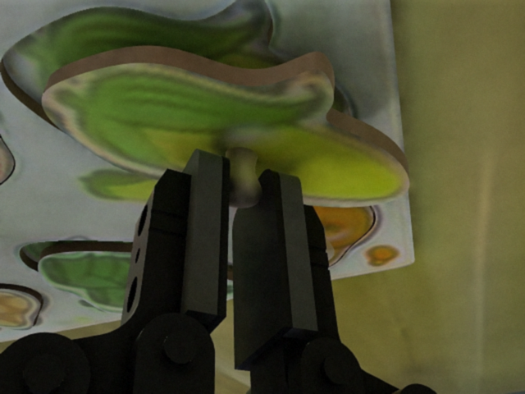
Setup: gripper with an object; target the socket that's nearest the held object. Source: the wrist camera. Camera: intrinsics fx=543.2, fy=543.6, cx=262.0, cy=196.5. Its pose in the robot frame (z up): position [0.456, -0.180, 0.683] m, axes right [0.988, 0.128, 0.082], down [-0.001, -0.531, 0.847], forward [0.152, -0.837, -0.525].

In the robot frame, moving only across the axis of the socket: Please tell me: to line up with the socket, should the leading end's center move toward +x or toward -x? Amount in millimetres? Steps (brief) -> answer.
Move to the right ≈ -10.8 mm, along [1.00, 0.08, 0.00]
Move away from the viewer ≈ 2.7 mm, along [0.08, -1.00, 0.00]
x: -10.8 × 1.0 + 2.7 × 0.08 = -10.6 mm
Answer: 10.6 mm -x
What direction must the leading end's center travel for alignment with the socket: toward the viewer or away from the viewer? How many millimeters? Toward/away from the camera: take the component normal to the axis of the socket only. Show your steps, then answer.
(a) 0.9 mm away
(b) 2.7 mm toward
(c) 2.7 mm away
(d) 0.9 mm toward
Leading end at (239, 132), socket at (189, 96)
Gap along the axis ≈ 13.5 mm
Pushed straight in, it lands at (235, 86)
Its miss has a component of 8.0 px toward the viewer
Scale that way ≈ 2.97 px/mm
Offset = 8.0 / 2.97 = 2.7 mm
Answer: c
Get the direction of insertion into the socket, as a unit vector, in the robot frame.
[0.00, 0.00, -1.00]
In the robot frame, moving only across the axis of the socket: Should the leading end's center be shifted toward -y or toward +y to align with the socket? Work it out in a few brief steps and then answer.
Move to the right ≈ -10.8 mm, along [1.00, 0.08, 0.00]
Move away from the viewer ≈ 2.7 mm, along [0.08, -1.00, 0.00]
y: -10.8 × 0.08 + 2.7 × -1.0 = -3.6 mm
Answer: -y
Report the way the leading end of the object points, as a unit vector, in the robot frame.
[0.16, 0.11, -0.98]
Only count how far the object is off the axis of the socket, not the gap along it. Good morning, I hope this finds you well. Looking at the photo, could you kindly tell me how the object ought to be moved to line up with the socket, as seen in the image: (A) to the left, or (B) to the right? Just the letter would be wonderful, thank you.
A
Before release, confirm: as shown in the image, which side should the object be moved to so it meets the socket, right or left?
Left
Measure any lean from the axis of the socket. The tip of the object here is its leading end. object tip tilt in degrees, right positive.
10
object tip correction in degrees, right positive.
-10
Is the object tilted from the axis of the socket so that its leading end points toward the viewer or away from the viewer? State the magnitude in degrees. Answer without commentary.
6° toward
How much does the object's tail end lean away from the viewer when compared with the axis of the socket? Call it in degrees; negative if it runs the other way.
6
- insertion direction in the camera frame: [-0.08, -0.85, 0.52]
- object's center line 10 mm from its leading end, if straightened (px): (242, 169)
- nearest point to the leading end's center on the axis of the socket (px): (190, 141)
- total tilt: 11°
